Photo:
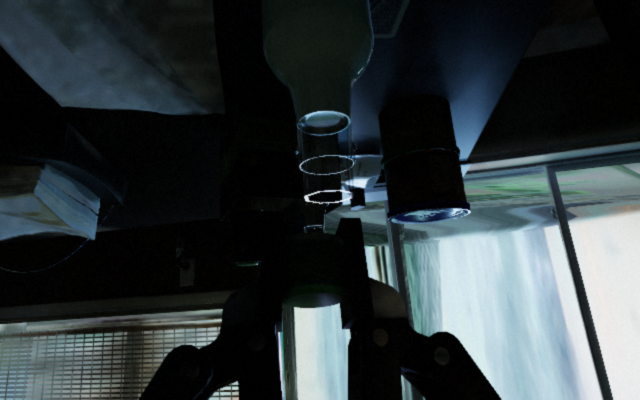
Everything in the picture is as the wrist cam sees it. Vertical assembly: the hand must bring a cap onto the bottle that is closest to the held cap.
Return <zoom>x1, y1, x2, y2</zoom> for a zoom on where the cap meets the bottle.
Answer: <zoom>200, 130, 390, 320</zoom>
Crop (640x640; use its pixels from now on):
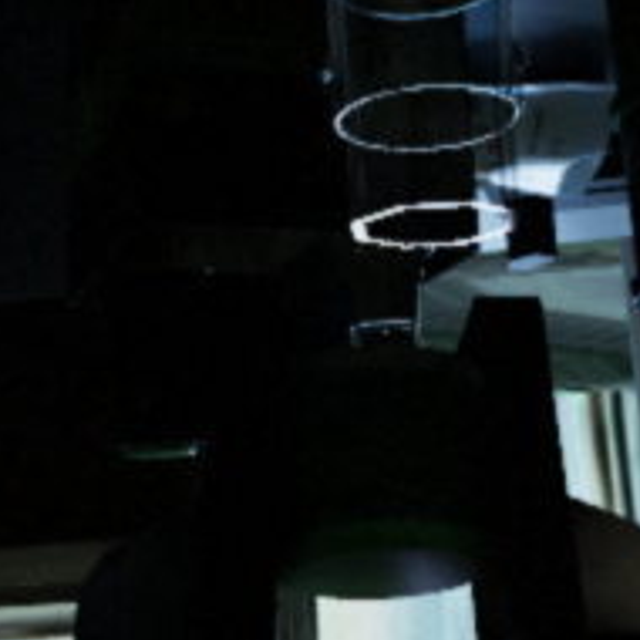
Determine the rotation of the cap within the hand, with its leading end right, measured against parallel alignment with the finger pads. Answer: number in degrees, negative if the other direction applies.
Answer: 0
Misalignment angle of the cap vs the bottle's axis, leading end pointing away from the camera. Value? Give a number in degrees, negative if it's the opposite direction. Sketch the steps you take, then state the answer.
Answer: If it were straight, the cap would be seen about 83° from end-on
It's seen about 67° from end-on
Its tail end leans 83 - 67 = 16° towards the camera, so its leading end points away from the camera
Answer: 16
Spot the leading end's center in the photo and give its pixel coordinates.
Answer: [375, 390]
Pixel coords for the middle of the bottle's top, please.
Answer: [435, 226]
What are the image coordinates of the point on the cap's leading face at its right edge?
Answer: [489, 383]
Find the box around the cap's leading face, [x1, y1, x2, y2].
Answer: [261, 341, 488, 432]
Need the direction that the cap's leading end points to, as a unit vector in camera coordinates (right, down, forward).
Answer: [-0.06, -0.86, 0.50]
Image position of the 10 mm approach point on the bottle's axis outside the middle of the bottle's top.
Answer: [442, 310]
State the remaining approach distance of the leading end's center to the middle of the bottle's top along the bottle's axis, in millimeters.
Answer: 18.6 mm
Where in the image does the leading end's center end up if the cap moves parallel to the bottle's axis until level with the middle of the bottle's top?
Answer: [366, 230]
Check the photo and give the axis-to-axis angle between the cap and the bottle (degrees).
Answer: 16 degrees
